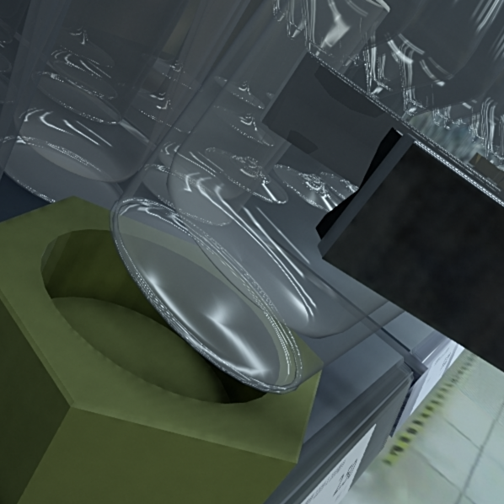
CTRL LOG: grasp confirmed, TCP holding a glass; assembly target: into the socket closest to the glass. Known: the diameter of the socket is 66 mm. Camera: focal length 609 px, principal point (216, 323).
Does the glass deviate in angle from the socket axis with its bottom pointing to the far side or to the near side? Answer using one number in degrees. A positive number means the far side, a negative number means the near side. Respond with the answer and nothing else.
-4
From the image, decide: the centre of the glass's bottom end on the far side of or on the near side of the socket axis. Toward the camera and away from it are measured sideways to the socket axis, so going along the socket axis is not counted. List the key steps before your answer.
Bottom at (207, 295), socket at (168, 307)
Gap along the axis ≈ 9.3 mm
Pushed straight in, it lands at (189, 323)
Its miss has a component of 3.0 px to the near side
Scale that way ≈ 1.87 px/mm
Offset = 3.0 / 1.87 = 1.6 mm
Final answer: near side
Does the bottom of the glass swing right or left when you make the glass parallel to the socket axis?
right
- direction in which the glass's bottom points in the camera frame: [-0.68, 0.64, 0.36]
